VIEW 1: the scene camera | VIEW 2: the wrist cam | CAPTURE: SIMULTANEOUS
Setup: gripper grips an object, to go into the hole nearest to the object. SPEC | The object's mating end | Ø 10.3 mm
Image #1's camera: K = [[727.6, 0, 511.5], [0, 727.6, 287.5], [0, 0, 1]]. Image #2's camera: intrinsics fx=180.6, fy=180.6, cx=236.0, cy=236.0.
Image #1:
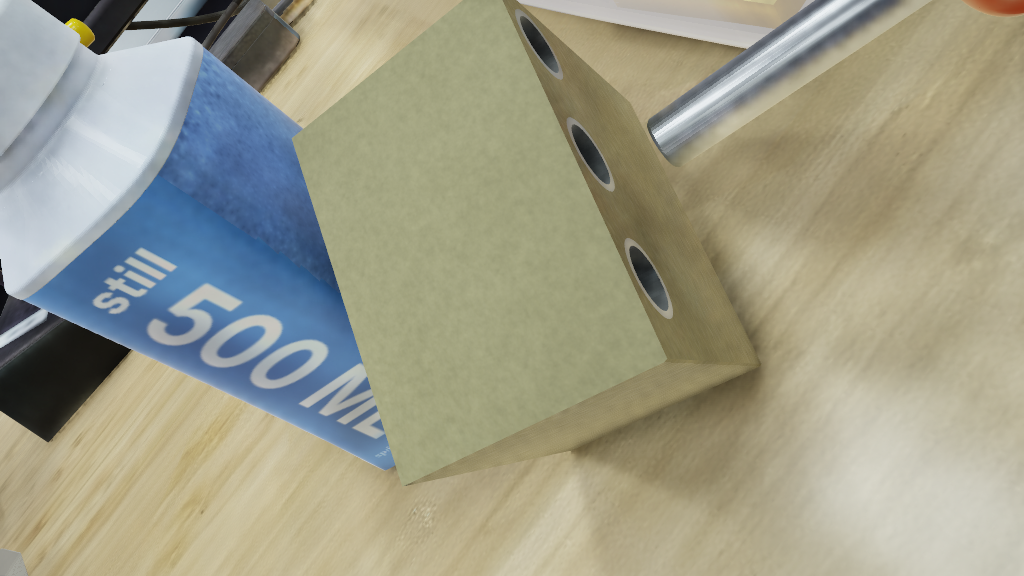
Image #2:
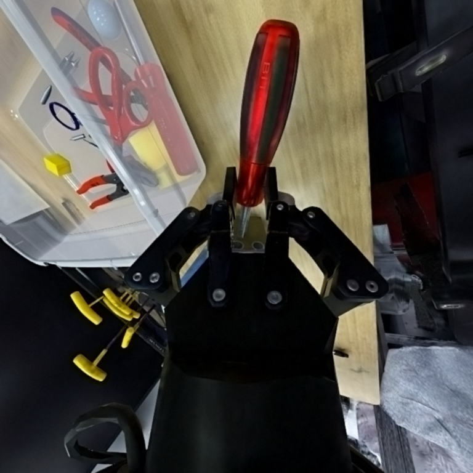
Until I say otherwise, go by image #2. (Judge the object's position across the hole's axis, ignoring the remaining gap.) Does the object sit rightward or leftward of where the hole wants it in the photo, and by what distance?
Rightward, 2 mm

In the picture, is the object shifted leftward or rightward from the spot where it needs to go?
It's shifted rightward.

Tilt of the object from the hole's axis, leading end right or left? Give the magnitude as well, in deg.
right, 1 degree

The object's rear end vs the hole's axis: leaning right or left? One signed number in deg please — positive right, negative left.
-1

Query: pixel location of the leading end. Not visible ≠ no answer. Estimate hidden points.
(240, 235)

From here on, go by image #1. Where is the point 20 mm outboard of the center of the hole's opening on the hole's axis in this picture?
(691, 90)

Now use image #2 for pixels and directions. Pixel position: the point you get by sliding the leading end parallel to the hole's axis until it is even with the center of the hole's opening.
(239, 241)

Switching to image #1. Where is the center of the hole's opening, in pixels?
(591, 154)

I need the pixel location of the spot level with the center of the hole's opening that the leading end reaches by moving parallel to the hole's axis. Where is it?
(610, 176)

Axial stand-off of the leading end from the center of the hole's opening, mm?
11 mm

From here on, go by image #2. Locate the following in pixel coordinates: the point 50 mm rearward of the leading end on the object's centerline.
(247, 199)

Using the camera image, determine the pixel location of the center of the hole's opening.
(237, 245)

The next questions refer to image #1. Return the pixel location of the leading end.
(662, 144)

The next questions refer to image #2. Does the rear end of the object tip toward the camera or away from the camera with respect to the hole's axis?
toward

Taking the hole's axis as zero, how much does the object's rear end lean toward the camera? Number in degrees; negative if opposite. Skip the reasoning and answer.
4

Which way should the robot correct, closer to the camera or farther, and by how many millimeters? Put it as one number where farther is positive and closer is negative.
-7 mm

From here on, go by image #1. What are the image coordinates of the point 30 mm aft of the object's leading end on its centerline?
(820, 35)
